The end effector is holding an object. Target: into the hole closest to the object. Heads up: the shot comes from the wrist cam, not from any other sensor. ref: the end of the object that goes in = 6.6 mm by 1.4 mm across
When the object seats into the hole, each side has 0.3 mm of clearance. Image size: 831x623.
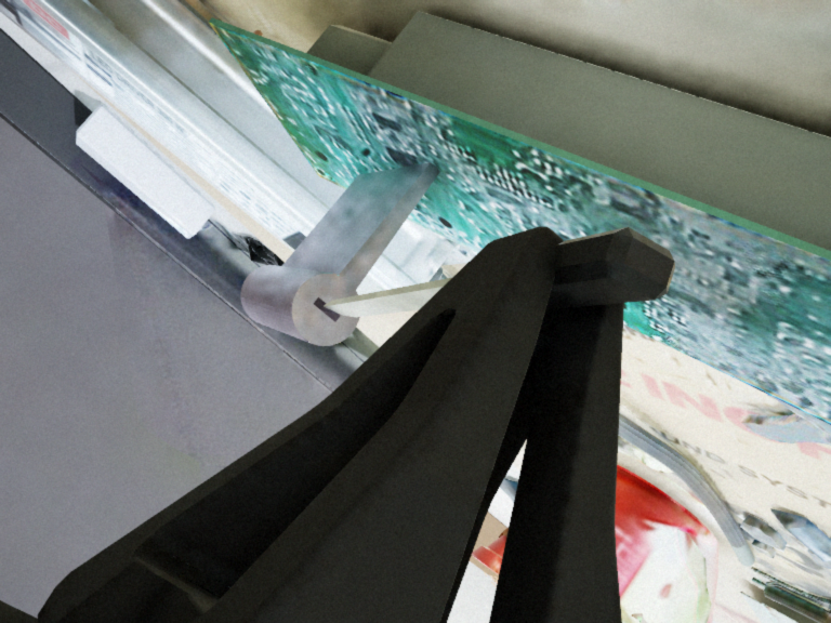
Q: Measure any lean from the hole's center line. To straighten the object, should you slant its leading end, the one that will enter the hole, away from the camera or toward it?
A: toward

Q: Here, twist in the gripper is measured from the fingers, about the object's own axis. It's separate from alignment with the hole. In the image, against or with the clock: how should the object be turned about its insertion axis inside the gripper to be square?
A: with the clock

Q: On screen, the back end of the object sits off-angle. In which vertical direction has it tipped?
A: Up

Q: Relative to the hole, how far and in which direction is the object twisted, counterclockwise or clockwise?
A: It's twisted 14.4° counterclockwise.
